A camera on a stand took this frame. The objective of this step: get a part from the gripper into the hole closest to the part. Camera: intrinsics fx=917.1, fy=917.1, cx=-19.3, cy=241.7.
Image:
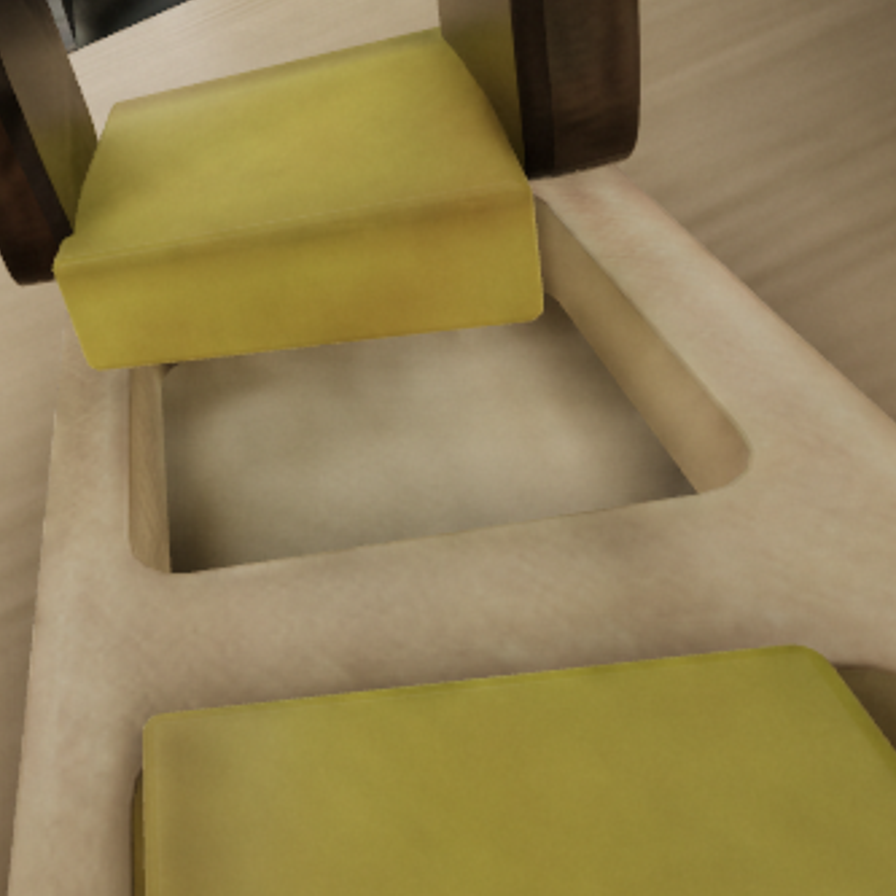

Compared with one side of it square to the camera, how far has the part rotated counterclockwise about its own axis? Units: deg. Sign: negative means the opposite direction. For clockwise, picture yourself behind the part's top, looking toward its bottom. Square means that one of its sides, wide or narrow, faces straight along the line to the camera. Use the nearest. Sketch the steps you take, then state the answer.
Across its bottom, its midline runs from [116, 270] to [501, 209]
Square to the camera, that would run from [114, 280] to [496, 199]
So it's rolled about 6° clockwise
So: -6
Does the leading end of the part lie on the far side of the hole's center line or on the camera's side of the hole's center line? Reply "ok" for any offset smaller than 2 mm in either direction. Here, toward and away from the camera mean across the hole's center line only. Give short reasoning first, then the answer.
Bottom at [293, 242], hole at [358, 352]
Gap along the axis ≈ 7.0 mm
Pushed straight in, it lands at [310, 305]
Its miss has a component of 54.9 px away from the camera
Scale that way ≈ 6.96 px/mm
Offset = 54.9 / 6.96 = 7.9 mm
So: Far side
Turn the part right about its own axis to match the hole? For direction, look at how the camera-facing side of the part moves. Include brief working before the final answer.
Across its bottom, its midline runs from [116, 270] to [501, 209]
Matched to the hole, that would run from [114, 283] to [494, 196]
So it's rolled about 8° left
So: Yes
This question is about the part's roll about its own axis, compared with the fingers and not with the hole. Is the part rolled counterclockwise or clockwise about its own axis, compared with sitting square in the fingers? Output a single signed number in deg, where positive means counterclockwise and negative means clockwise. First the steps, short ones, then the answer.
Across its bottom, its midline runs from [116, 270] to [501, 209]
Square in the fingers, that would run from [114, 280] to [496, 199]
So it's rolled about 6° clockwise
So: -6
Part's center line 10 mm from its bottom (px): [270, 142]
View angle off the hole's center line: 52 degrees
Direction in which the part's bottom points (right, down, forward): [0.34, 0.84, 0.43]
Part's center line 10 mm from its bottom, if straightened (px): [267, 143]
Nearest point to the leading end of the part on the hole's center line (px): [341, 284]
